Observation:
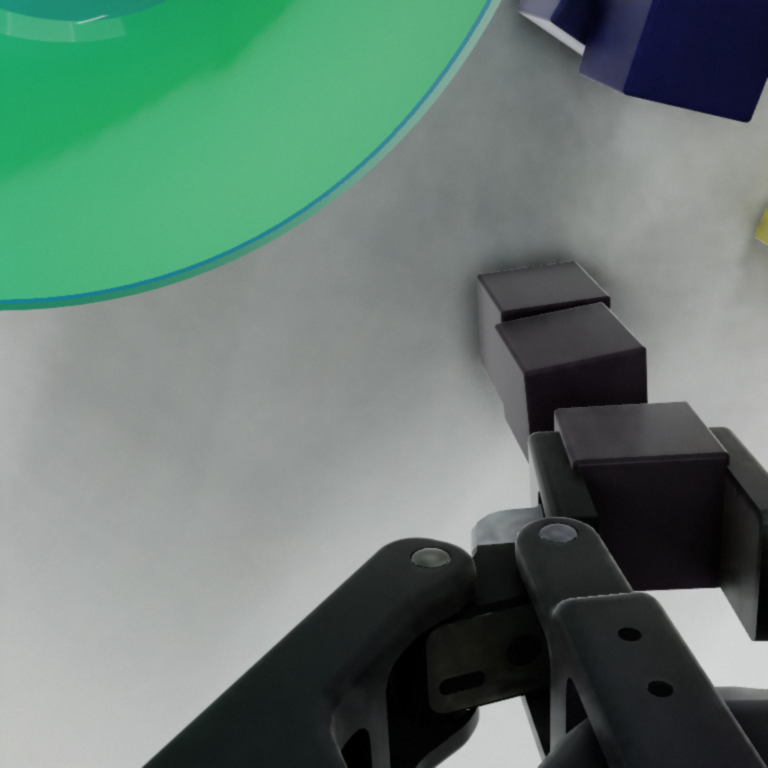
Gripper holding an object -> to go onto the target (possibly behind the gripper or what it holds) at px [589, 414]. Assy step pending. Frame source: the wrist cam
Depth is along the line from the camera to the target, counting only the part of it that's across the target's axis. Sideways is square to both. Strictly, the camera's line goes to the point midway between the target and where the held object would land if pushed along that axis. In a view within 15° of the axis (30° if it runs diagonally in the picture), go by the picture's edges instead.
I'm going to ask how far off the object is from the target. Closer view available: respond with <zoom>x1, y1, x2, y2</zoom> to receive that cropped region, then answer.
<zoom>388, 250, 768, 630</zoom>
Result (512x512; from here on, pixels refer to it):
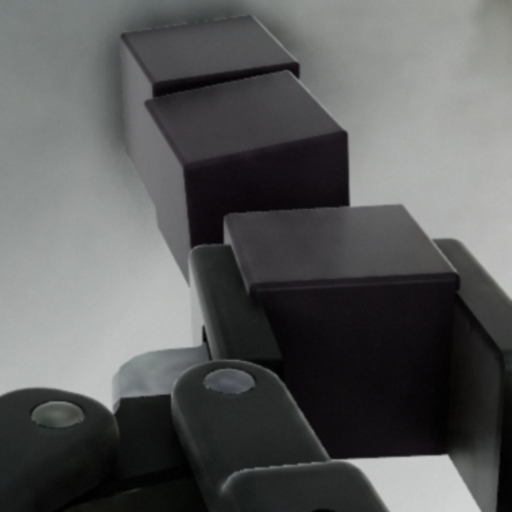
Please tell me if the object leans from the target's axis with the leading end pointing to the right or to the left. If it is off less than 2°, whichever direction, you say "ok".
right
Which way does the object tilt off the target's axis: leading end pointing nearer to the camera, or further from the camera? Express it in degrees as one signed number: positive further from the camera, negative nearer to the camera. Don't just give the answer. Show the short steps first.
If it were straight, the object would be seen about 39° from end-on
It's seen about 27° from end-on
Its tail end leans 39 - 27 = 12° nearer to the camera, so its leading end points further from the camera
So: 12
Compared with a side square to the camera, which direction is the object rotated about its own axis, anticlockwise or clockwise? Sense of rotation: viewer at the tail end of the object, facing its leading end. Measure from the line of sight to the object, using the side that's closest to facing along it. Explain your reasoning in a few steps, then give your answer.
Across its leading end, its midline runs from (224, 293) to (402, 284)
Square to the camera, that would run from (232, 324) to (395, 252)
So it's rolled about 24° clockwise
So: clockwise
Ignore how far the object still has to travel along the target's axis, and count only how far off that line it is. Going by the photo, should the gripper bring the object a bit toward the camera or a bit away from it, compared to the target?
A bit toward the camera, 4.0 mm.
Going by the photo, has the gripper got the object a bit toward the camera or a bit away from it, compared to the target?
A bit away from the camera, 4.0 mm.
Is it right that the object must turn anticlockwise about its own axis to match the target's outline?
yes
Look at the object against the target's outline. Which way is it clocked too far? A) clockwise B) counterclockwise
A
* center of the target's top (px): (271, 221)
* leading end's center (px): (312, 289)
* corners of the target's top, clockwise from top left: (183, 166), (351, 130), (354, 273), (197, 307)
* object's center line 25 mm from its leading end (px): (353, 371)
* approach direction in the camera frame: [-0.13, -0.46, 0.88]
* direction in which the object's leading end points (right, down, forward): [0.05, -0.33, 0.94]
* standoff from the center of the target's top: 13.7 mm
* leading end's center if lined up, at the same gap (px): (304, 268)
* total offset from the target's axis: 4.1 mm
